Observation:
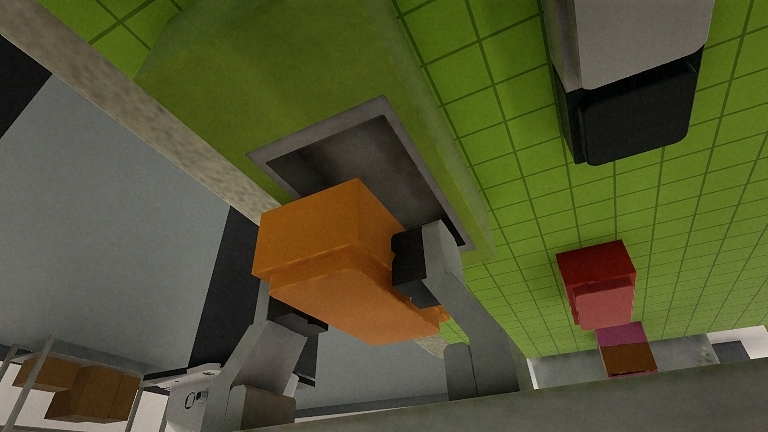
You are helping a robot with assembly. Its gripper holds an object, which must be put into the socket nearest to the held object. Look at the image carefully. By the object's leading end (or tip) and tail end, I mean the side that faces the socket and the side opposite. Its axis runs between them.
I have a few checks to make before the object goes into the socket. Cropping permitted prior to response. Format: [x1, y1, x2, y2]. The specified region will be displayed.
[120, 80, 470, 430]
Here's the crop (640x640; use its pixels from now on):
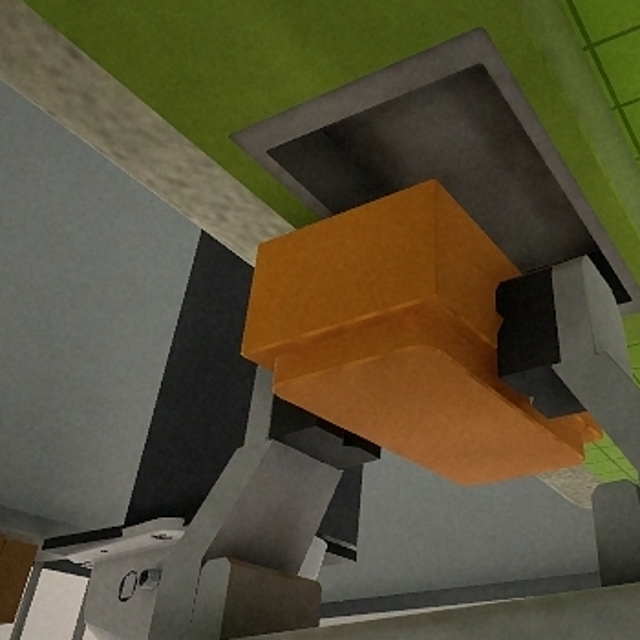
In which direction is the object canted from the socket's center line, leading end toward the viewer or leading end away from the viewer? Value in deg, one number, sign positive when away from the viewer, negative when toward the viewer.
-1.5
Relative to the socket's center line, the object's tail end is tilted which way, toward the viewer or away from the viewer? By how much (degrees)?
1.5 degrees away
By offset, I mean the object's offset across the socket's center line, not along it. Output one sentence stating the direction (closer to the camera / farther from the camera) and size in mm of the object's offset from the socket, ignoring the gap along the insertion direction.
The object is 10 mm farther from the camera.
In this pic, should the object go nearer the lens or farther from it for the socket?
Nearer
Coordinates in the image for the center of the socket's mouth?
(476, 237)
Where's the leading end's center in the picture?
(448, 303)
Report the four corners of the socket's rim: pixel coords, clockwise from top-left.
(264, 151), (481, 61), (633, 301), (473, 341)
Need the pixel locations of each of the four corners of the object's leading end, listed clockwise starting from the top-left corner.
(257, 243), (434, 176), (591, 349), (456, 383)
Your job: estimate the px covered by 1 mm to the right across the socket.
5.7
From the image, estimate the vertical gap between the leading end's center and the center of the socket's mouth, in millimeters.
8
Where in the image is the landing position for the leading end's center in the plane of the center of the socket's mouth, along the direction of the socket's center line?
(448, 268)
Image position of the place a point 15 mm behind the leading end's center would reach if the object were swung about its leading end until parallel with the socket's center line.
(447, 380)
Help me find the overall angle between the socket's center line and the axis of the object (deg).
2.0
